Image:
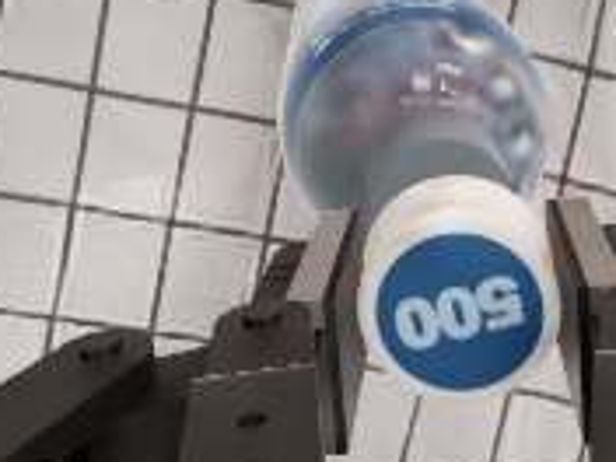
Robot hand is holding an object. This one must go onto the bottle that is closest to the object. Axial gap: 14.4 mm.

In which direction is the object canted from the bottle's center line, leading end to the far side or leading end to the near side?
far side
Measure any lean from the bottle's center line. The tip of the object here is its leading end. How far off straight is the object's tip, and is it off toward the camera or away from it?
4°, away from the camera
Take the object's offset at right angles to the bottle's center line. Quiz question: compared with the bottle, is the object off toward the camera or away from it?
Away from it
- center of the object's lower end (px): [457, 266]
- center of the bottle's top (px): [444, 206]
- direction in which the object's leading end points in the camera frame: [0.05, -0.16, 0.99]
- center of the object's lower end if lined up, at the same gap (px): [455, 238]
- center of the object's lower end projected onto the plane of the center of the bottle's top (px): [445, 232]
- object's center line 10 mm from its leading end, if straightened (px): [466, 293]
